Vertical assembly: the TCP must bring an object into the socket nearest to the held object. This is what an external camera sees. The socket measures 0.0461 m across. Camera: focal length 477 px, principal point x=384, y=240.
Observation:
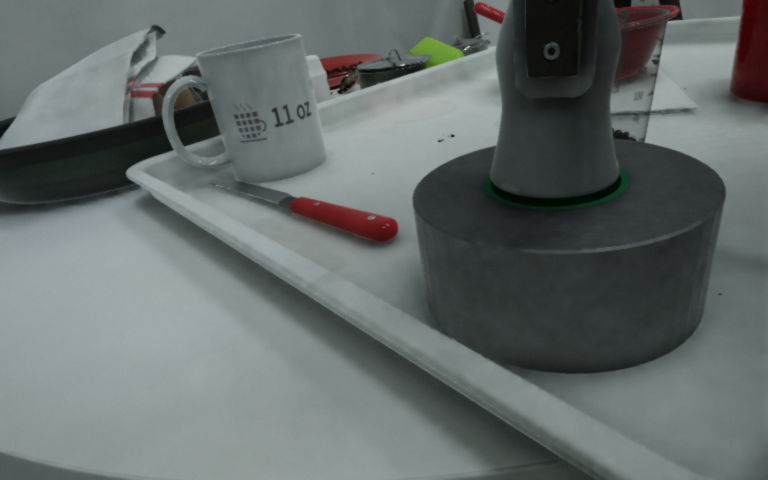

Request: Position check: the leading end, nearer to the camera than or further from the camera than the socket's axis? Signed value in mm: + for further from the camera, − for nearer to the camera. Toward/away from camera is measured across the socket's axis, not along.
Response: -1

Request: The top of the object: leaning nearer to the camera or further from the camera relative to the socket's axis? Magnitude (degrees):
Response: 0°

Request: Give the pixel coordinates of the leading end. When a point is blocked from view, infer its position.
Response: x=552, y=173

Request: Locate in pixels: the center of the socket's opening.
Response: x=553, y=180

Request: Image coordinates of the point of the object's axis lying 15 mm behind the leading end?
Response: x=553, y=134

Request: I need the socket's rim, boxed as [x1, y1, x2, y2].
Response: [490, 159, 621, 206]

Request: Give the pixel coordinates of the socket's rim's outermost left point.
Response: x=490, y=182

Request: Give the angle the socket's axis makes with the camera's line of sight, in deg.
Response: 68°

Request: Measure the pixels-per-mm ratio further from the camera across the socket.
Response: 1.0

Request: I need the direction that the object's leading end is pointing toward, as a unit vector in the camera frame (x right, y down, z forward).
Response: [0.14, 0.87, 0.47]

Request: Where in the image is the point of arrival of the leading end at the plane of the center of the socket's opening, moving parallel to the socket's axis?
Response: x=551, y=181

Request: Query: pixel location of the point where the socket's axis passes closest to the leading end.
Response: x=553, y=173

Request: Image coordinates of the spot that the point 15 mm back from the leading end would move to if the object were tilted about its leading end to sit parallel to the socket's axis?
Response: x=552, y=134
